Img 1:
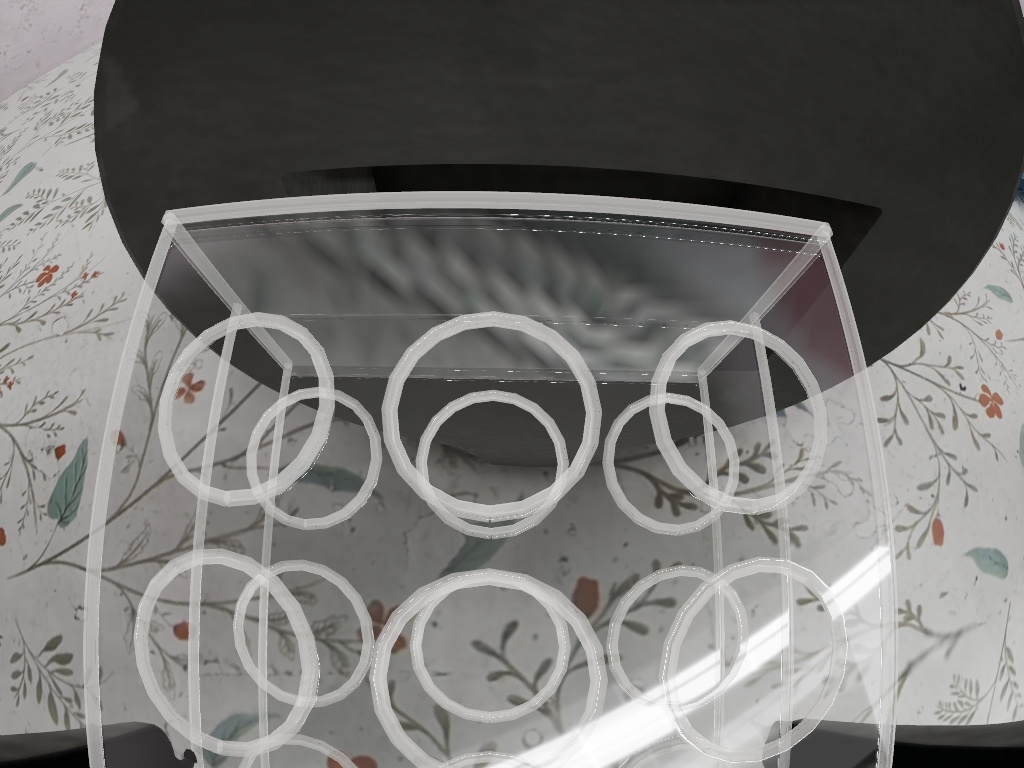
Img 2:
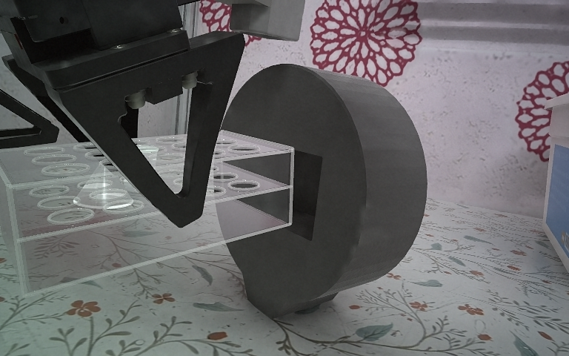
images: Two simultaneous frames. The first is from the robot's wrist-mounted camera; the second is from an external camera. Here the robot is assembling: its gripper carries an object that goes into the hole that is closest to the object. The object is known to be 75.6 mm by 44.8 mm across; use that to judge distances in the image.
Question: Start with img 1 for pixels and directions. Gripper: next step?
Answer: Tilt the object's tail end 6° toward the viewer, pivoting on its leading end. Move the object 12.9 mm to the right and 5.2 mm away from the viewer. Then push it straight in.
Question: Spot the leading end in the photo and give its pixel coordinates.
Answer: [495, 300]
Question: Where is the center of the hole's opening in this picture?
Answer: [587, 291]
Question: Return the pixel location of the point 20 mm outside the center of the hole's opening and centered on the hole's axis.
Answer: [598, 418]
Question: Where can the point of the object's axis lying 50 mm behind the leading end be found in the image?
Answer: [489, 699]
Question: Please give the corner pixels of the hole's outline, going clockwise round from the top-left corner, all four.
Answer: [279, 173], [885, 209], [757, 371], [358, 366]
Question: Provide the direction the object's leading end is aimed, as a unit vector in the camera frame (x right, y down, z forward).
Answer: [0.01, -0.94, 0.35]
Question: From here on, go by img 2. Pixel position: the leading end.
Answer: [254, 173]
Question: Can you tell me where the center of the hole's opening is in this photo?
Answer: [272, 183]
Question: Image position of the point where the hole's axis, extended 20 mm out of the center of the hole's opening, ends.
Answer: [245, 185]
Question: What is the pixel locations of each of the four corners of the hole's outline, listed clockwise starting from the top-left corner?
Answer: [240, 136], [322, 156], [311, 241], [234, 204]
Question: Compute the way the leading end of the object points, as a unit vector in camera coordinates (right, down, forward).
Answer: [0.78, -0.14, 0.61]
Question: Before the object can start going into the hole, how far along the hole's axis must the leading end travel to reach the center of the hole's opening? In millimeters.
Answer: 4.6 mm
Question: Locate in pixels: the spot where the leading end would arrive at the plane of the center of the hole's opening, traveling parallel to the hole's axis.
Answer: [260, 173]
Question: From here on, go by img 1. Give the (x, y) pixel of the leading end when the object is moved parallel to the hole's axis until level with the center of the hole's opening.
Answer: [495, 273]
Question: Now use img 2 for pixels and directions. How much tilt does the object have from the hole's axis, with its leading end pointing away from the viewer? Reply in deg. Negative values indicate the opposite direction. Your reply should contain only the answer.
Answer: -2
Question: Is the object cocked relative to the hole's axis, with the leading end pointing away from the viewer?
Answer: No
